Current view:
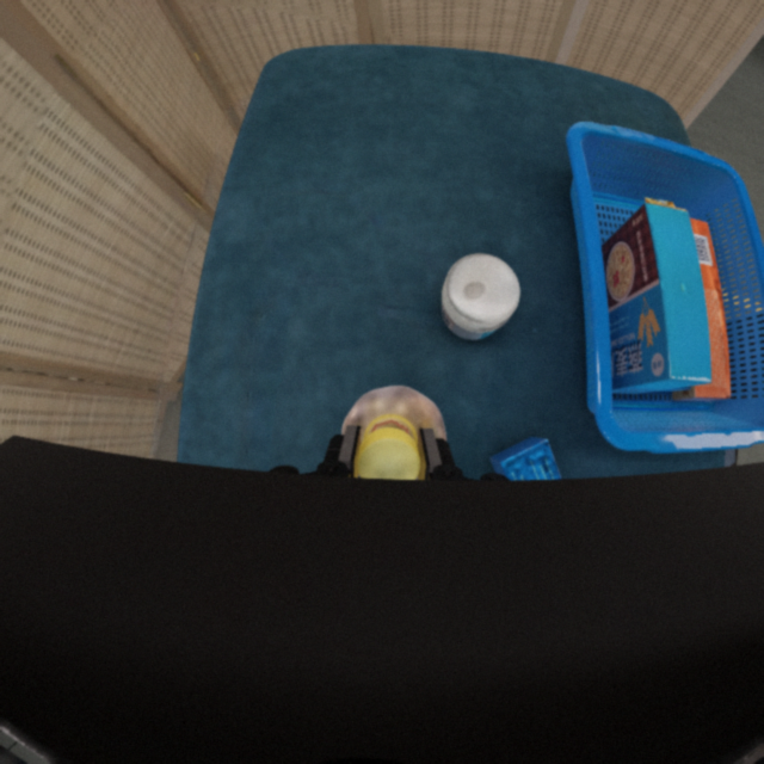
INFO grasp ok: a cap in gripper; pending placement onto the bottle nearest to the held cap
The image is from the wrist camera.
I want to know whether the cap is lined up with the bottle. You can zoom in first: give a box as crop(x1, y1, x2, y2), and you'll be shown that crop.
crop(310, 390, 440, 520)
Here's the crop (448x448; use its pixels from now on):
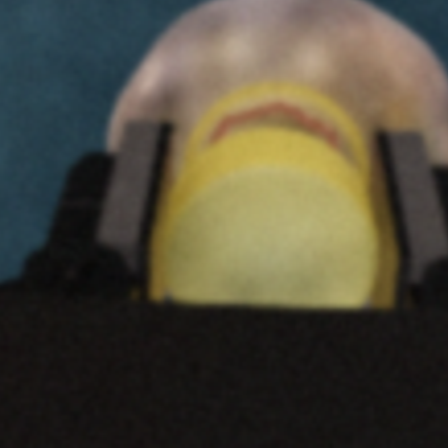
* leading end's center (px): [268, 219]
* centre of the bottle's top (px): [270, 180]
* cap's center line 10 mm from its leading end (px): [270, 250]
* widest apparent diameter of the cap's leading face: 204 px
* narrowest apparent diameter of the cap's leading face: 182 px
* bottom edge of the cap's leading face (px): [268, 308]
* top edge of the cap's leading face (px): [269, 124]
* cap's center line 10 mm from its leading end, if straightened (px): [264, 225]
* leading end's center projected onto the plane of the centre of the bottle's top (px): [273, 213]
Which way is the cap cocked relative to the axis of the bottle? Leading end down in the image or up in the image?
up
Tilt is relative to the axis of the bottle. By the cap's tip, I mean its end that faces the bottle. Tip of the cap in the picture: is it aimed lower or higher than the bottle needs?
higher
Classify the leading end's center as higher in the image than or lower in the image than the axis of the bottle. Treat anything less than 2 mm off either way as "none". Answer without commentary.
lower
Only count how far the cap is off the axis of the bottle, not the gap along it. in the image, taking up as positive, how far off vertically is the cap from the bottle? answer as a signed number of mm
-5 mm
